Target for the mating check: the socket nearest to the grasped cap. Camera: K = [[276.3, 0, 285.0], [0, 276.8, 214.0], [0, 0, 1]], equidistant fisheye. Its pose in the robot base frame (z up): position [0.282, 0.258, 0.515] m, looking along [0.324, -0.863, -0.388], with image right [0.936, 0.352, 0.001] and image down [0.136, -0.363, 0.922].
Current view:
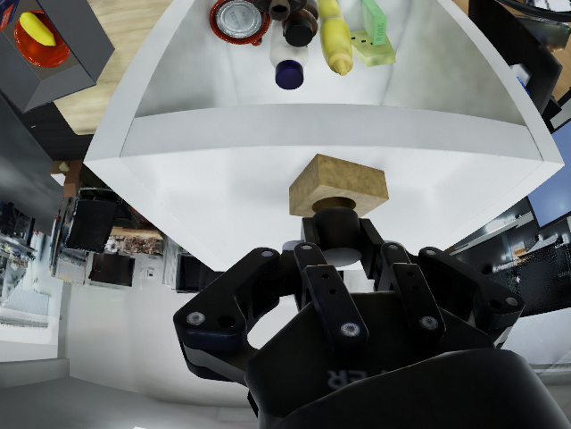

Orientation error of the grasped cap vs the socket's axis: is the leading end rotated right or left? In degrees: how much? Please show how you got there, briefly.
Leading end at (334, 220)
20 mm back along its center line: (337, 248)
If it were straight, that would be at (336, 250)
The difference has a component of 0.6 px right
At about 1.67 px/mm, that's 0.6 / 1.67 = 0.4 mm
Its rear end leans asin(0.4 / 20) = 1° that way, so its leading end points left
So: Left, 1 degree
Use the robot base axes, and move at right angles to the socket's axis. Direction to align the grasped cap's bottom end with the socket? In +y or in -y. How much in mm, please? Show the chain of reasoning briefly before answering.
Move right ≈ 0.1 mm, along [0.85, 0.52, 0.00]
Move away from the camera ≈ 14.1 mm, along [0.52, -0.85, 0.00]
y: 0.1 × 0.52 + 14.1 × -0.85 = -11.9 mm
So: -y, 11.9 mm
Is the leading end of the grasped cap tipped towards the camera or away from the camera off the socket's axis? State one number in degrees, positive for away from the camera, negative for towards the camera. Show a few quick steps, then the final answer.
If it were straight, the grasped cap would be seen about 69° from end-on
It's seen about 58° from end-on
Its rear end leans 69 - 58 = 11° towards the camera, so its leading end points away from the camera
So: +11
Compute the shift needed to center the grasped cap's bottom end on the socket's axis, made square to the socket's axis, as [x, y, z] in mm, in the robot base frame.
[7.5, -12.0, 0.0]
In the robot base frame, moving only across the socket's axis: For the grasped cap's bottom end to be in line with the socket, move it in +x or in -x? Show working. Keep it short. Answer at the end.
Move right ≈ 0.1 mm, along [0.85, 0.52, 0.00]
Move away from the camera ≈ 14.1 mm, along [0.52, -0.85, 0.00]
x: 0.1 × 0.85 + 14.1 × 0.52 = 7.4 mm
So: +x
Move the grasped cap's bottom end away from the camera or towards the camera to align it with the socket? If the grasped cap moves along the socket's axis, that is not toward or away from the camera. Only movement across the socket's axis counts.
Away
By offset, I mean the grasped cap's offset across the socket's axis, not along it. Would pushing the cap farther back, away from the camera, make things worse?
No
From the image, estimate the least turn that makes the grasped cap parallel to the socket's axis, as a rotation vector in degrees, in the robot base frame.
[10, 5, 0]
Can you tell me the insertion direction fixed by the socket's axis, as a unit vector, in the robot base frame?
[0.00, 0.00, -1.00]
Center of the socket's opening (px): (333, 206)
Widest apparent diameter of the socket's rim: 45 px
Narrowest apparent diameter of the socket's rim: 19 px
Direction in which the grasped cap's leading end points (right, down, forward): [0.02, -0.83, 0.56]
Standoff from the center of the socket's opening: 15.5 mm
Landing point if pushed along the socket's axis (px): (333, 197)
